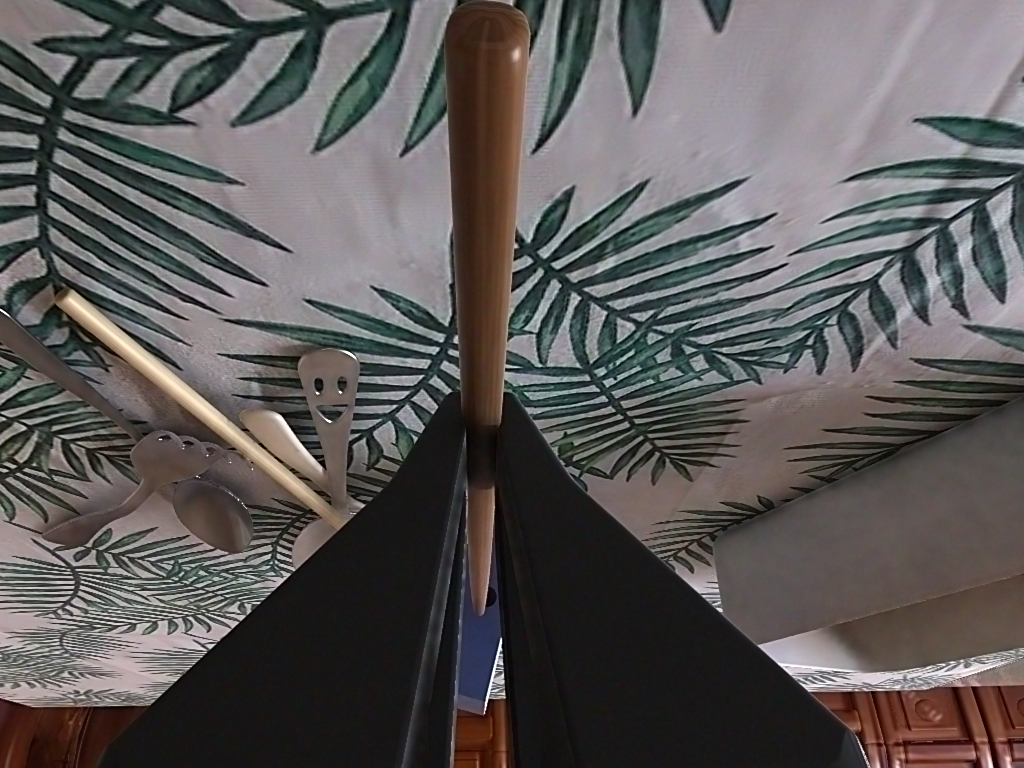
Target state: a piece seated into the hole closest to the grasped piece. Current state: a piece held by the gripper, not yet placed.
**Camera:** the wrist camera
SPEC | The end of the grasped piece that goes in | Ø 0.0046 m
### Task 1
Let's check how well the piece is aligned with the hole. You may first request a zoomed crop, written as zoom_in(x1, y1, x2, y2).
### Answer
zoom_in(430, 560, 530, 660)
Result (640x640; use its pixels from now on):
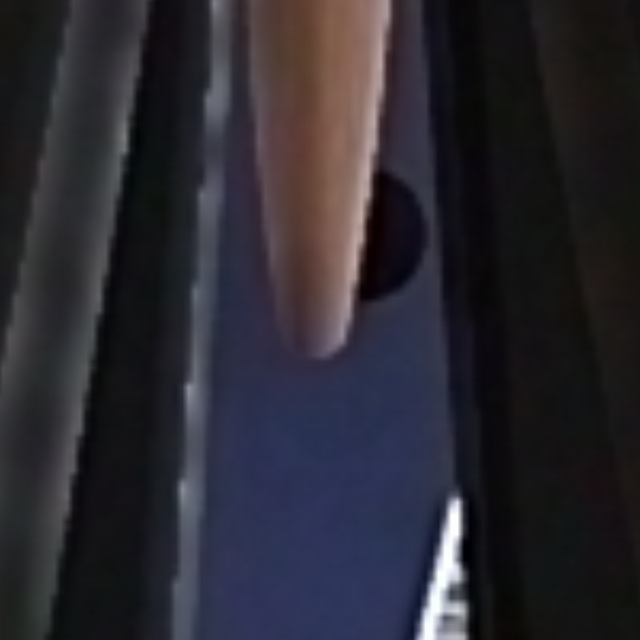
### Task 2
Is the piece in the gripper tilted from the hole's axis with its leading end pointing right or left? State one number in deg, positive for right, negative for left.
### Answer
+0.3
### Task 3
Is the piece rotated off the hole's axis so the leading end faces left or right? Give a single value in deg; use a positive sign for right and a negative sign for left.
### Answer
+0.3
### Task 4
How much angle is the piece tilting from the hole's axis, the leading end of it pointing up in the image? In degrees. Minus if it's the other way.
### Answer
+4.7
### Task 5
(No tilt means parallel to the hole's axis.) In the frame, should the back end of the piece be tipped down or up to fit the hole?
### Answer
up
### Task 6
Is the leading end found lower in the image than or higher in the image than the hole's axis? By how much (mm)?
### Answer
lower, 6.2 mm
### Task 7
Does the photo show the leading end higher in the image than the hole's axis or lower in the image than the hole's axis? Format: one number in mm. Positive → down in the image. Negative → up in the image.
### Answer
+6.2
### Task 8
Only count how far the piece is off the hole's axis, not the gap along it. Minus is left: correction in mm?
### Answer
2.4 mm
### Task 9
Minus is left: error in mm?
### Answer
-2.4 mm
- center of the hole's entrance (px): (359, 234)
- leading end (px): (313, 326)
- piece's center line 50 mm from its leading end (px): (316, 126)
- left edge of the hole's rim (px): (290, 233)
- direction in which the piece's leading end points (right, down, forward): [-0.04, 0.46, 0.89]
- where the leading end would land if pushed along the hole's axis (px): (312, 350)
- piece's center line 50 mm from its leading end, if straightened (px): (323, 32)
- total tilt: 4.7 degrees
